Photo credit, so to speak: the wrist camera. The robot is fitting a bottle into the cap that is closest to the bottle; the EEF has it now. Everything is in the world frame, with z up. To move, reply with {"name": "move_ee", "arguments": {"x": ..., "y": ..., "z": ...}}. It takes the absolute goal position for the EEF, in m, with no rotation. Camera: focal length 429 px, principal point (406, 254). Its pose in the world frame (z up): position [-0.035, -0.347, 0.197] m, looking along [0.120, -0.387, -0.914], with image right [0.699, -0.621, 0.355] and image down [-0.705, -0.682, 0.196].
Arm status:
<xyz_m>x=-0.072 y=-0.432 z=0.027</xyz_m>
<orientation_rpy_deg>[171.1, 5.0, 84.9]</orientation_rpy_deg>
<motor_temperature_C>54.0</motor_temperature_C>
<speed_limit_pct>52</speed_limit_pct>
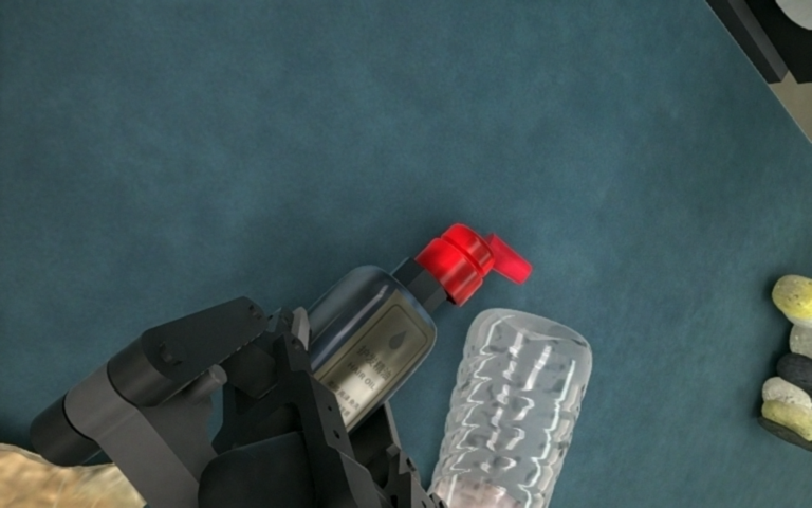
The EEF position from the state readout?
x=-0.072 y=-0.432 z=0.027

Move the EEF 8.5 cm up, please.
{"name": "move_ee", "arguments": {"x": -0.072, "y": -0.432, "z": 0.112}}
